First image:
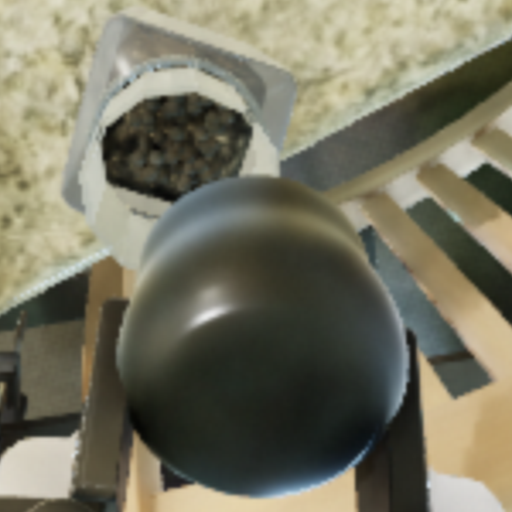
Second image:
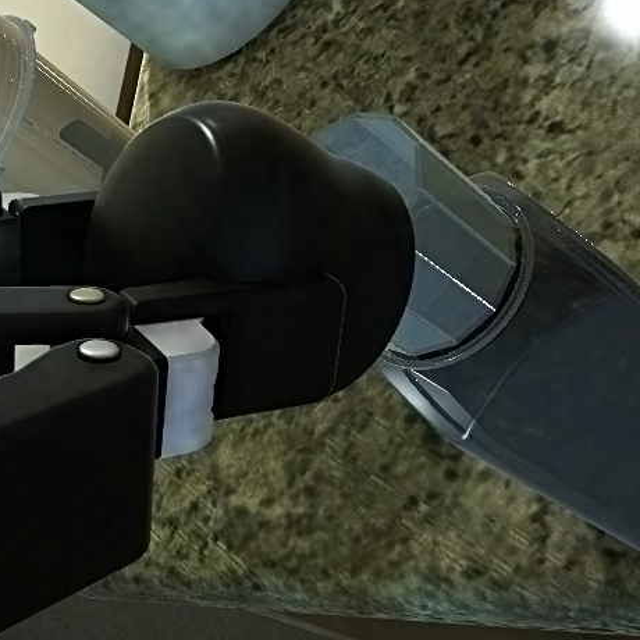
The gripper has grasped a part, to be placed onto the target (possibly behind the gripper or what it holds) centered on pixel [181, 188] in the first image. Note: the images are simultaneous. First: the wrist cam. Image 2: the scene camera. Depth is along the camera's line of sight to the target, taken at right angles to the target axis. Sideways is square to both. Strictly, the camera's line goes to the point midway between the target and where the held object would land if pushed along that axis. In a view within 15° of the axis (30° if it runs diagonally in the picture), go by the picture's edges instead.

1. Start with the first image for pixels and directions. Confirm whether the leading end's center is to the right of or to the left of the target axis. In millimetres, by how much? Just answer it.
Right, 10 mm

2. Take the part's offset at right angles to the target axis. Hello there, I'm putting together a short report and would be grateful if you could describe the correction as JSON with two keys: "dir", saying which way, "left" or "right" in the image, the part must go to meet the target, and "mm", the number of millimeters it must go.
{"dir": "left", "mm": 10}

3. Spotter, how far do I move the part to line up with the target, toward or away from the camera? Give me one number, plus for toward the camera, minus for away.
+20 mm

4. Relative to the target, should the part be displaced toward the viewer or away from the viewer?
Toward the viewer

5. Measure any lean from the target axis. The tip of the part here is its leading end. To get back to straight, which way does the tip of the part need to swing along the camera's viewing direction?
Away from the camera

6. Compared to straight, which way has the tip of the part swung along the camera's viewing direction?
Toward the camera

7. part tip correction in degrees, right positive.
-4

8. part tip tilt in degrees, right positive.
4
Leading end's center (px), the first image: [252, 283]
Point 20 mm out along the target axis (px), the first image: [183, 214]
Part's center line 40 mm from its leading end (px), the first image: [265, 407]
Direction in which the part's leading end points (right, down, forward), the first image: [-0.02, -0.51, 0.86]
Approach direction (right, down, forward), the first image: [-0.06, -0.36, 0.93]
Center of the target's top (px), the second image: [334, 200]
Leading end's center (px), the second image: [316, 282]
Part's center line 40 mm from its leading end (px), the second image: [150, 221]
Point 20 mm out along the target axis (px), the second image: [273, 154]
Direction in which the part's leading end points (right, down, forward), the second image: [0.81, 0.24, 0.54]
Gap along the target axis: 7 mm
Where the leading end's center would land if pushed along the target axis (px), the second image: [338, 296]
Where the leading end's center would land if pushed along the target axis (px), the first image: [248, 271]

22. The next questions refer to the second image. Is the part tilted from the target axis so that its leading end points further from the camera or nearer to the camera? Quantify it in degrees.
Nearer, 1 deg
